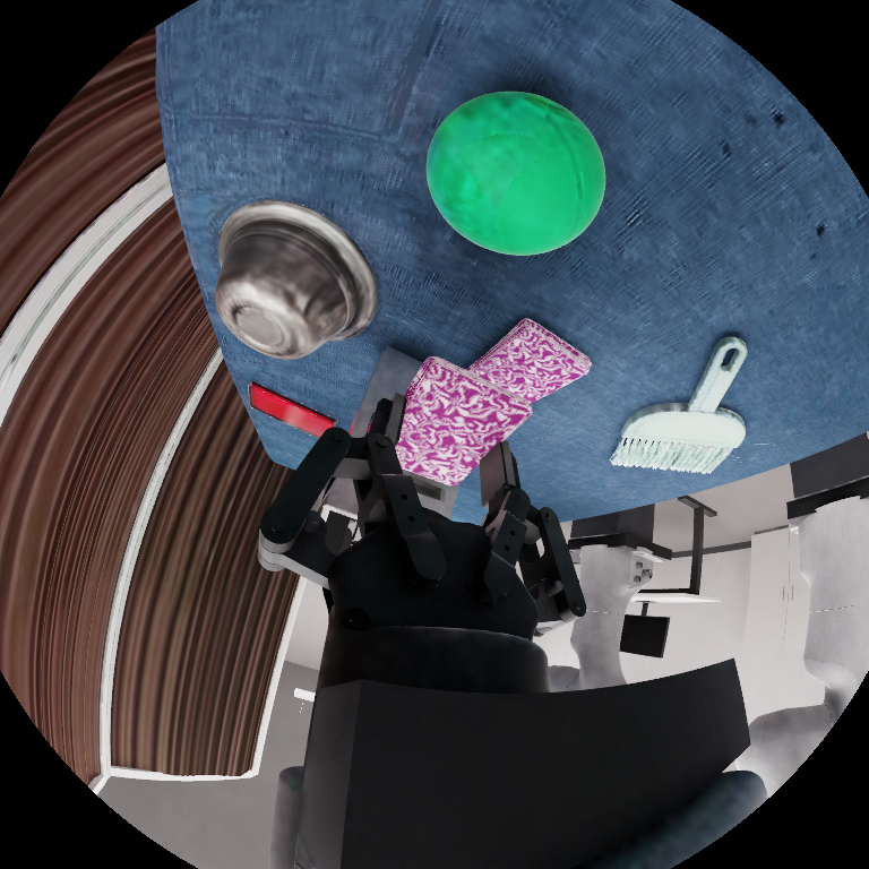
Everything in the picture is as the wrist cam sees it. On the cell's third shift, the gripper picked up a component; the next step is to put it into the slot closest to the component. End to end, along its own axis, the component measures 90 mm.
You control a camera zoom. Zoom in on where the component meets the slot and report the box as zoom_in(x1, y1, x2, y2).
zoom_in(330, 350, 550, 570)
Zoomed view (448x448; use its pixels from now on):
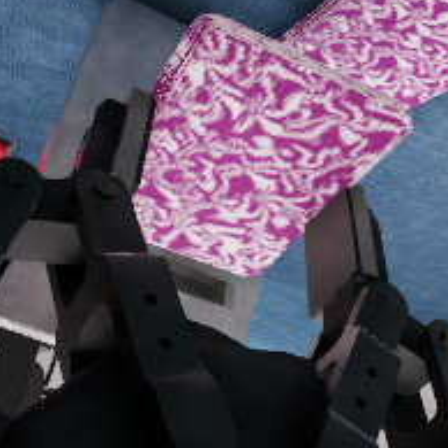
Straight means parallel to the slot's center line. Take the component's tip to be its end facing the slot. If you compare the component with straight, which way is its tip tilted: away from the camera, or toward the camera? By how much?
Toward the camera, 10 degrees
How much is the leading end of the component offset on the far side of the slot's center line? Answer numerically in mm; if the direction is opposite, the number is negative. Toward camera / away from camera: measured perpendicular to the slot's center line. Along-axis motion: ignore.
3.6
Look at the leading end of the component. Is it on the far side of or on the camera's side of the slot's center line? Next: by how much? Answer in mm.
3.6 mm to the far side
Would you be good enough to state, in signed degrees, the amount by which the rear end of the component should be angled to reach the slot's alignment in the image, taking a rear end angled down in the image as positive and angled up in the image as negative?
+15°
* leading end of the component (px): (167, 244)
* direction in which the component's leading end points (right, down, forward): [-0.44, 0.55, 0.71]
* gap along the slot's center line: 15.9 mm
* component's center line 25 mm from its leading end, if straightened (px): (200, 229)
